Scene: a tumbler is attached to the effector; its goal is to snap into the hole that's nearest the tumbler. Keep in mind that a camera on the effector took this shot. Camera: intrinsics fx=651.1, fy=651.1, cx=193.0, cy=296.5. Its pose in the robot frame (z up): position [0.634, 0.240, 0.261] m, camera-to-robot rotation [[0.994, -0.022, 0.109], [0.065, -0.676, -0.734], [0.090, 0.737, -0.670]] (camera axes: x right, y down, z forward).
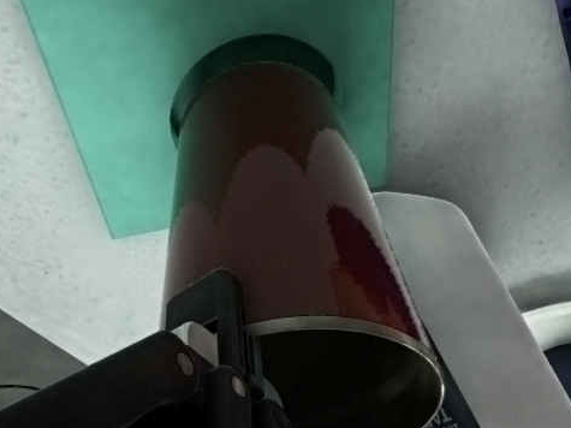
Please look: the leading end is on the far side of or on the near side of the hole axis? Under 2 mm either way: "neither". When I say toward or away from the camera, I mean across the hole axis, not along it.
far side
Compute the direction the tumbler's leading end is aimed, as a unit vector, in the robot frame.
[0.07, 0.05, -1.00]
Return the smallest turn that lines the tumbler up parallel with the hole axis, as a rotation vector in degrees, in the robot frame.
[-3, 4, 0]
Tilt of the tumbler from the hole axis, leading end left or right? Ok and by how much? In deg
right, 5 degrees
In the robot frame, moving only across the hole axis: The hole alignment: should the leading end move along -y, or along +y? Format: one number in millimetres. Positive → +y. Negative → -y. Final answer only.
+3
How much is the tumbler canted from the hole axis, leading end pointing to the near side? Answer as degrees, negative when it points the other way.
+1
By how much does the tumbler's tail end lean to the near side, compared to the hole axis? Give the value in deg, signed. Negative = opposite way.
-1
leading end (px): (258, 130)
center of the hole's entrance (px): (256, 118)
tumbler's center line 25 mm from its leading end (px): (262, 167)
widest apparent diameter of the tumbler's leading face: 157 px
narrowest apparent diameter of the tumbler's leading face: 128 px
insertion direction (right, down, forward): [-0.09, -0.74, 0.67]
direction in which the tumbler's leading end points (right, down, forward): [-0.02, -0.77, 0.63]
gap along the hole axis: 5 mm
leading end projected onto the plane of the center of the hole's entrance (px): (256, 124)
